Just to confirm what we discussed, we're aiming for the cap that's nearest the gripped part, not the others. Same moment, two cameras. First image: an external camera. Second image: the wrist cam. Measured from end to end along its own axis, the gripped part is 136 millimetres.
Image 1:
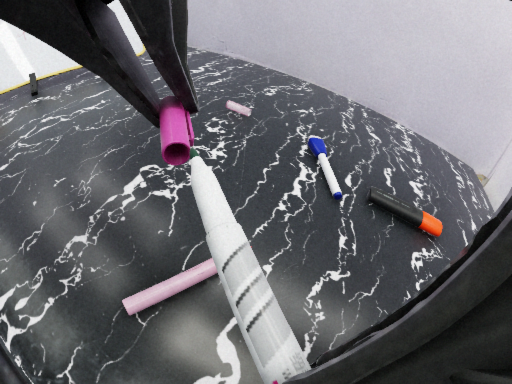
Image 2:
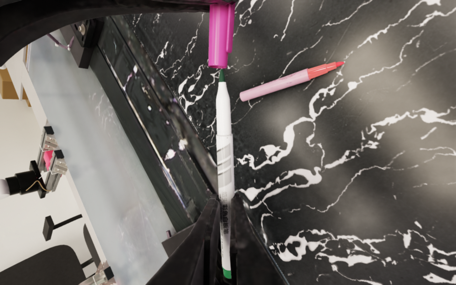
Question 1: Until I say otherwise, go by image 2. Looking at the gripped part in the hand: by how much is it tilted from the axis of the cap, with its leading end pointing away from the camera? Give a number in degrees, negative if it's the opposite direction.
1

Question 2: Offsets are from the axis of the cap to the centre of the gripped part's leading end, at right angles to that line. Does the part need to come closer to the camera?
No.

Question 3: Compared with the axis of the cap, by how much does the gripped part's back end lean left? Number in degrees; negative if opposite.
-6

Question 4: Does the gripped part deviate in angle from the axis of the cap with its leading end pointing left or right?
left
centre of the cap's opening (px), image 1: (176, 154)
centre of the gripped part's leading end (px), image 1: (191, 148)
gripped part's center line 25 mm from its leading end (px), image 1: (211, 201)
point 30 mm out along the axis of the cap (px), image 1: (186, 218)
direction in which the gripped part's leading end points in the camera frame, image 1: [-0.39, -0.72, 0.58]
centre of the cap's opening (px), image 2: (217, 67)
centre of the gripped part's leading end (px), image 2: (221, 69)
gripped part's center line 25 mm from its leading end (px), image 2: (223, 115)
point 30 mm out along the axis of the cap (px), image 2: (215, 119)
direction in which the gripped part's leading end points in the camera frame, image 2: [-0.03, -0.97, -0.22]
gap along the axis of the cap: 1.7 mm
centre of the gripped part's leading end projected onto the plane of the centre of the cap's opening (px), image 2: (221, 65)
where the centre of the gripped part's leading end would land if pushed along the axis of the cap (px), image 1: (191, 145)

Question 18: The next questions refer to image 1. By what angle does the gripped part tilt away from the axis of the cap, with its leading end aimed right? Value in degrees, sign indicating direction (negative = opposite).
-5
